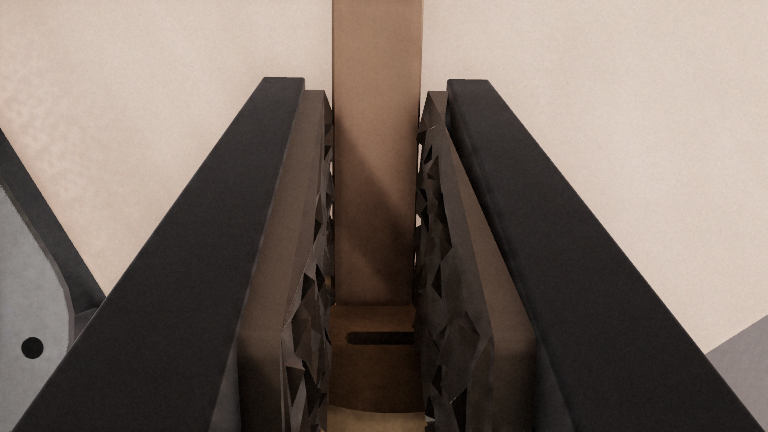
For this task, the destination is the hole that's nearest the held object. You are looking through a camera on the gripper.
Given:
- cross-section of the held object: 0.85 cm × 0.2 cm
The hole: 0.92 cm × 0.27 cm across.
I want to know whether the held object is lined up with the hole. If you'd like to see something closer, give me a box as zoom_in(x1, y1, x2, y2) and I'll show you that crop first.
zoom_in(220, 0, 620, 400)
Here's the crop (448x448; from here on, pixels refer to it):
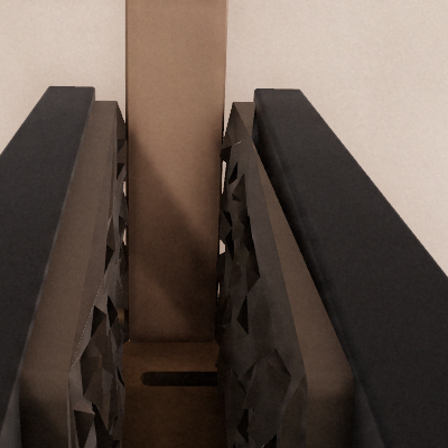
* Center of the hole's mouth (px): [189, 378]
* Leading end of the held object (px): [171, 341]
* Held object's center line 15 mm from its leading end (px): [173, 188]
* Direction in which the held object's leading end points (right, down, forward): [-0.02, 0.94, 0.35]

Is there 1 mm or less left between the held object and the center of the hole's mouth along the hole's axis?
No
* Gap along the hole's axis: 0.28 cm
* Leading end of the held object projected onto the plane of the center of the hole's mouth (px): [170, 367]
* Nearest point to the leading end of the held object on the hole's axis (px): [190, 352]

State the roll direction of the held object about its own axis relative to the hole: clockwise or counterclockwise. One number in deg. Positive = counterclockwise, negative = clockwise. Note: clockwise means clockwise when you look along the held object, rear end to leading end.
1.0

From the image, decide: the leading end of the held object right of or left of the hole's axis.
Left

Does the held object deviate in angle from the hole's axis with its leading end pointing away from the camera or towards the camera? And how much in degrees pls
Towards, 1.2°

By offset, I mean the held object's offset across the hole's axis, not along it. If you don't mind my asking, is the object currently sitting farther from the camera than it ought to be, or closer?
farther

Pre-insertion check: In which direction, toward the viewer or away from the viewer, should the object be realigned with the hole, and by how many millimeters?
Toward the viewer, 2.0 mm

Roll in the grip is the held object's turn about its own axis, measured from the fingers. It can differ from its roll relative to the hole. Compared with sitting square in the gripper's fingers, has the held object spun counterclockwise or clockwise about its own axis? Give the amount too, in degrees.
Counterclockwise, 1.6°
